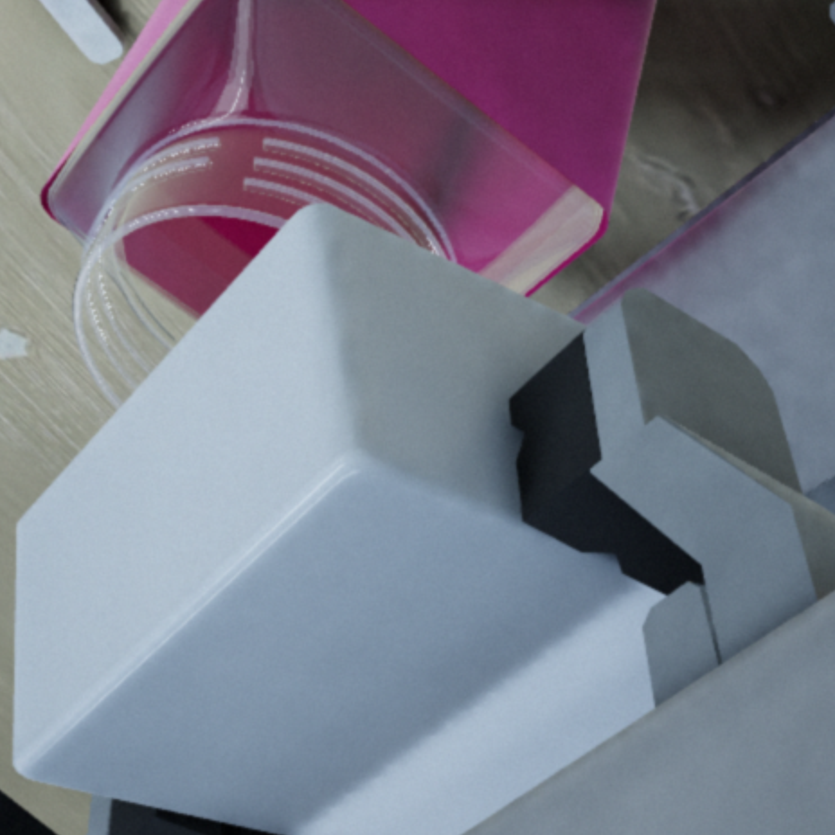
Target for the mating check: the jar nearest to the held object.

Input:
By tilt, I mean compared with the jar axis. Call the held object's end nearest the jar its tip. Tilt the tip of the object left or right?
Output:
Right

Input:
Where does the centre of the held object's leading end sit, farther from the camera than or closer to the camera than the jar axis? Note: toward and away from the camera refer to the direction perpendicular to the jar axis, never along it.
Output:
Closer

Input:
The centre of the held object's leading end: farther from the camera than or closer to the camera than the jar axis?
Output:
Closer
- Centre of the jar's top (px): (246, 359)
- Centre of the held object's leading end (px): (367, 462)
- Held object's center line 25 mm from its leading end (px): (402, 664)
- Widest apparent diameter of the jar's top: 377 px
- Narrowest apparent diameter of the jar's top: 261 px
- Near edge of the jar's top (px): (291, 221)
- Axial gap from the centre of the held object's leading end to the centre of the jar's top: 15.4 mm
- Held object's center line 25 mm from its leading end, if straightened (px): (306, 645)
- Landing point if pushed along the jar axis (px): (399, 366)
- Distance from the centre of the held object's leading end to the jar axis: 18.3 mm
